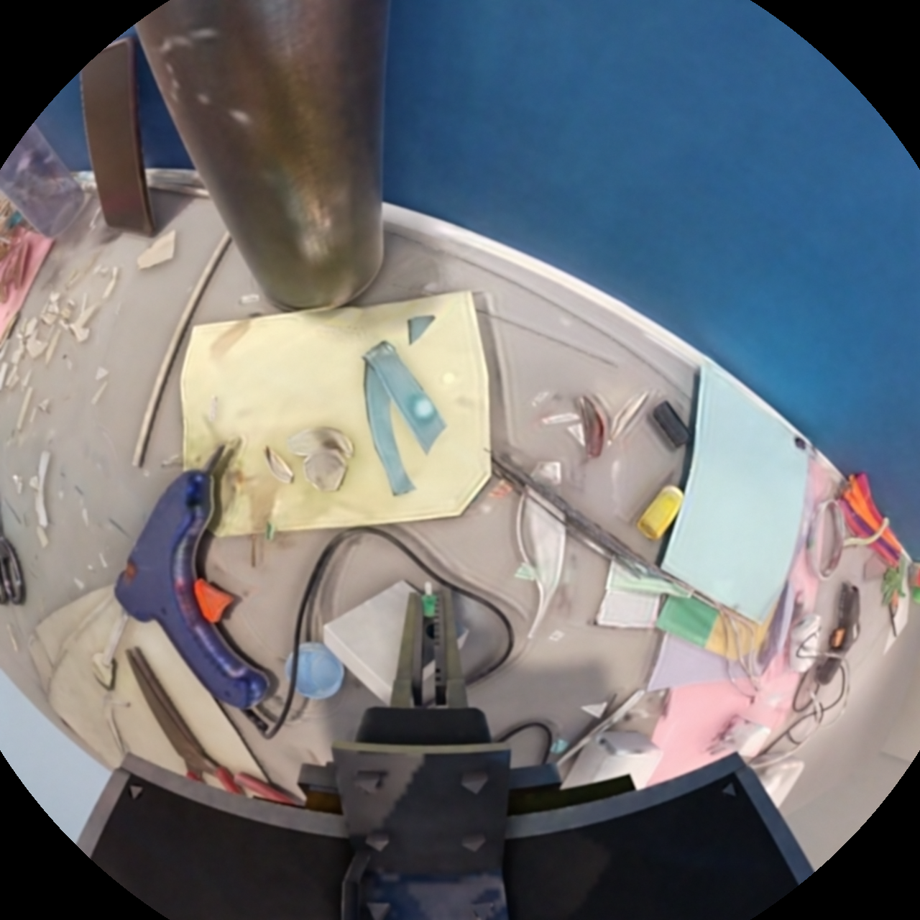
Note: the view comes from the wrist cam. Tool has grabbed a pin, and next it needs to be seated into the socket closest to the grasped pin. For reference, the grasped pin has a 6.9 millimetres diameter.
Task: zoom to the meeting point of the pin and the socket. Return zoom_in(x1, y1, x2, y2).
zoom_in(380, 550, 480, 650)
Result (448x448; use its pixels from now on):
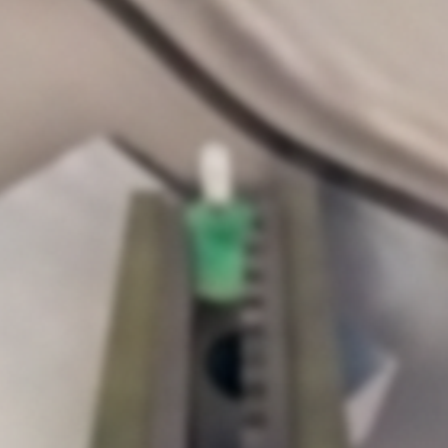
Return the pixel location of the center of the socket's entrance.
(252, 368)
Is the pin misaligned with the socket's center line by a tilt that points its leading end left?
no
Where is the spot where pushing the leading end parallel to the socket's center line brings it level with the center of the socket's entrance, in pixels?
(206, 346)
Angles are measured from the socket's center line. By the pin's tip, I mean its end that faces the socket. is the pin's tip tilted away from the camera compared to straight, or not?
no
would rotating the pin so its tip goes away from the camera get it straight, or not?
yes
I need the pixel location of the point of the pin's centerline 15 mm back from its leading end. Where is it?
(215, 162)
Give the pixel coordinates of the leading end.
(225, 281)
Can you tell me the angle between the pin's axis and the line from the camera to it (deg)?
51 degrees
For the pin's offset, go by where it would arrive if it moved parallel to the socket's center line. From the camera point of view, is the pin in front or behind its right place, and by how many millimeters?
Behind, 1.0 mm
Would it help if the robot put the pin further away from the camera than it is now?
No
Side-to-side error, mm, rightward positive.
-5.3 mm
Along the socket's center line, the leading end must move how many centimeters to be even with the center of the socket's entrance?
1.09 cm
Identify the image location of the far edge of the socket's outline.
(261, 339)
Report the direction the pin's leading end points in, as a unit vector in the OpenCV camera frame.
[0.02, 0.96, 0.27]
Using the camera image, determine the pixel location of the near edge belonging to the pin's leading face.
(216, 303)
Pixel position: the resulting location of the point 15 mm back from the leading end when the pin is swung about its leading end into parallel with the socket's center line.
(253, 182)
